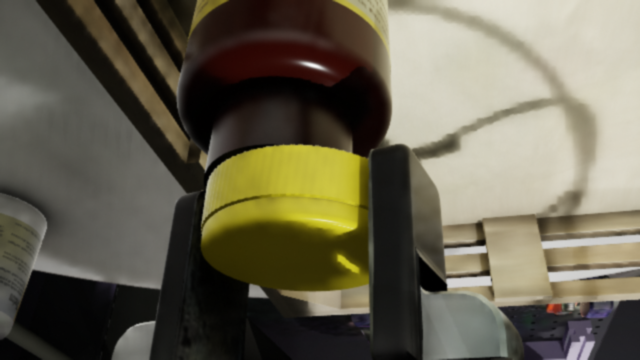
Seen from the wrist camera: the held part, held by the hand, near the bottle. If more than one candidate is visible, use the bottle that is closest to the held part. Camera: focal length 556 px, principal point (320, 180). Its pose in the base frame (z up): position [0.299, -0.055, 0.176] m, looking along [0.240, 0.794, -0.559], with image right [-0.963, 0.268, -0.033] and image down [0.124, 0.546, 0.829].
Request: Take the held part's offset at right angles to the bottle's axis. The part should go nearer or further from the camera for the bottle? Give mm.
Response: Further, 3 mm.
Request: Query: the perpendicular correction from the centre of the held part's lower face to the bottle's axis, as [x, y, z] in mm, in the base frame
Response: [6.4, 1.1, 0.0]
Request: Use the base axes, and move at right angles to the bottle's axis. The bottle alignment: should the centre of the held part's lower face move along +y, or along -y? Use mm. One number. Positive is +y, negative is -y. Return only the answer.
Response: +1
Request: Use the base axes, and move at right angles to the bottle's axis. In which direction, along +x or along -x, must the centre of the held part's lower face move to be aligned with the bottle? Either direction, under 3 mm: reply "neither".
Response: +x
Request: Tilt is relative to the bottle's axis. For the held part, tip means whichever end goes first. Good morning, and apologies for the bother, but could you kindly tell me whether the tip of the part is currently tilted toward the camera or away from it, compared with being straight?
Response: Toward
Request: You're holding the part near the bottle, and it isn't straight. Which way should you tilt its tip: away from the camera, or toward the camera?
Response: away
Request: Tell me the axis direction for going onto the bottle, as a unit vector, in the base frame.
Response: [0.00, 0.00, -1.00]
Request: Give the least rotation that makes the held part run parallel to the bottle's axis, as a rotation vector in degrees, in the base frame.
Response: [4, -1, 0]
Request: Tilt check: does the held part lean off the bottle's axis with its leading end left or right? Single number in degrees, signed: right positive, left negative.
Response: 0
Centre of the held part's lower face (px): (304, 196)
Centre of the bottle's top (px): (278, 189)
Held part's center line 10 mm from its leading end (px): (301, 240)
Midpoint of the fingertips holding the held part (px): (304, 185)
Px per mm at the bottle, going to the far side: 2.5
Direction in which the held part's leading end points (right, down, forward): [0.04, -0.87, 0.49]
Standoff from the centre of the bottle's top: 3 mm
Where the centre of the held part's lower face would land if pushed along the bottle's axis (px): (305, 183)
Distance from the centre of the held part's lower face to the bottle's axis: 7 mm
